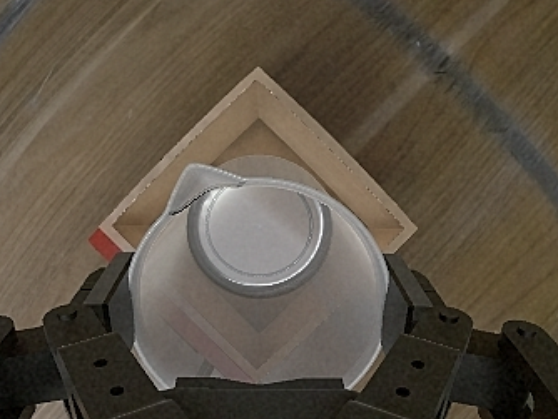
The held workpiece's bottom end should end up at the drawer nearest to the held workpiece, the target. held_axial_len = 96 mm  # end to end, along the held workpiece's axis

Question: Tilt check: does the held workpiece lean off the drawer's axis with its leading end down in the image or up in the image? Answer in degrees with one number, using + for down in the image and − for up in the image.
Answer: -14.8

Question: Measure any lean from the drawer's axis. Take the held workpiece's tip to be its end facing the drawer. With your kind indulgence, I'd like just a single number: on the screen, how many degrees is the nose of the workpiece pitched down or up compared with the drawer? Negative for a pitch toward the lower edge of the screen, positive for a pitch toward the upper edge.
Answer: +14.8°

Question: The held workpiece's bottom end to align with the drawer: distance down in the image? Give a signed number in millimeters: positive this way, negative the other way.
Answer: -1.2

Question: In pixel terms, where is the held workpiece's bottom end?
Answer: (259, 226)

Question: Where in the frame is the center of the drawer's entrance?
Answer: (257, 224)

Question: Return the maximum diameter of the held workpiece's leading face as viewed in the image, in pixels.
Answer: 131

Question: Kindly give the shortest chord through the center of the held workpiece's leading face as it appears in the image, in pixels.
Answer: 125

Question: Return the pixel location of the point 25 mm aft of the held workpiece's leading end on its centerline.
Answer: (259, 241)

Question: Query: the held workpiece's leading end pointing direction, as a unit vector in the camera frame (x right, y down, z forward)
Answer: [0.02, -0.42, 0.91]

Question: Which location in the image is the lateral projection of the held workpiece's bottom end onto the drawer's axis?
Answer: (256, 223)

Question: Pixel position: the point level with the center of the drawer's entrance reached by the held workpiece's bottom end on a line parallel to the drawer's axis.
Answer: (259, 226)

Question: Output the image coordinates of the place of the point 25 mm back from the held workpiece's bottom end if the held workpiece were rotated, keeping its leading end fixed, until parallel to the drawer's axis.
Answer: (258, 226)
